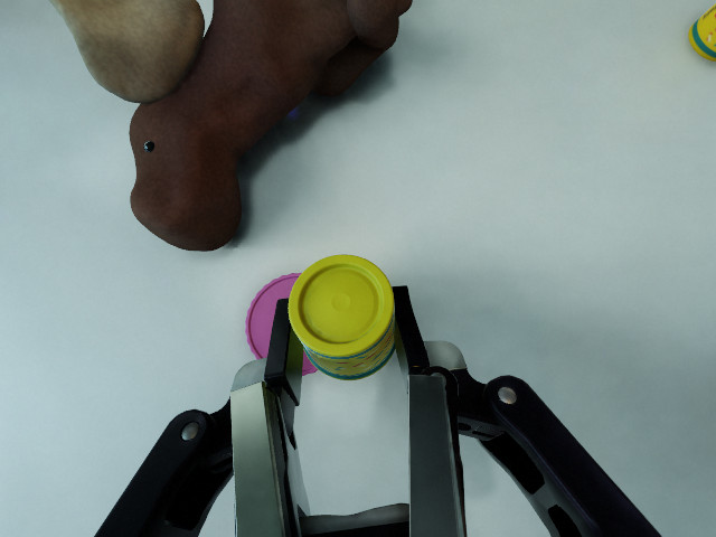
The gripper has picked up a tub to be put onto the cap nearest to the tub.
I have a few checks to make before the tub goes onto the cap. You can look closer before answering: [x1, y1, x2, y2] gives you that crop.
[210, 160, 530, 480]
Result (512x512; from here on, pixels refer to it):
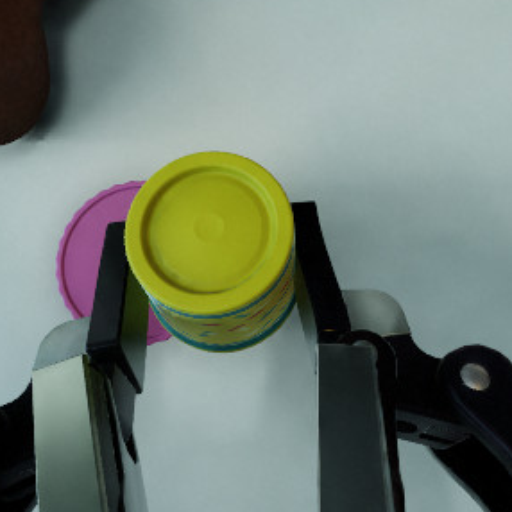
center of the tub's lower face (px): (224,272)
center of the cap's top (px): (140,260)
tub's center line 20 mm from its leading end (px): (219,256)
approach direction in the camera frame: [-0.07, 0.17, 0.98]
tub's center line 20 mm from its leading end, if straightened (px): (228,274)
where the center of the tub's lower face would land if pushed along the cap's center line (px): (223,271)
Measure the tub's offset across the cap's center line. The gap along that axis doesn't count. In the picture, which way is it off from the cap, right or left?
right
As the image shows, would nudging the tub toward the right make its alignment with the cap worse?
Yes
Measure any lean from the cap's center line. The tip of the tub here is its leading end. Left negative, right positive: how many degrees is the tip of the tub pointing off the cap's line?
7°
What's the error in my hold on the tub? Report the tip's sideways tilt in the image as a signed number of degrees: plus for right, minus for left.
7°
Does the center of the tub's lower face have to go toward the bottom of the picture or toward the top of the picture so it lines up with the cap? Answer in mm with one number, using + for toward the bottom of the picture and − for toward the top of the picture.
-3.4
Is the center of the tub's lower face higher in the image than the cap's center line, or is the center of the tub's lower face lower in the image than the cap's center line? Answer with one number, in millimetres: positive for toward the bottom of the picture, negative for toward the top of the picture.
3.4
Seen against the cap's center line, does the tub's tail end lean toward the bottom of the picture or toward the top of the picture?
up
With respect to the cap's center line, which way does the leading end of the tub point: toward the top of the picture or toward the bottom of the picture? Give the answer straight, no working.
down
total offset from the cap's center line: 27.1 mm
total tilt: 15°
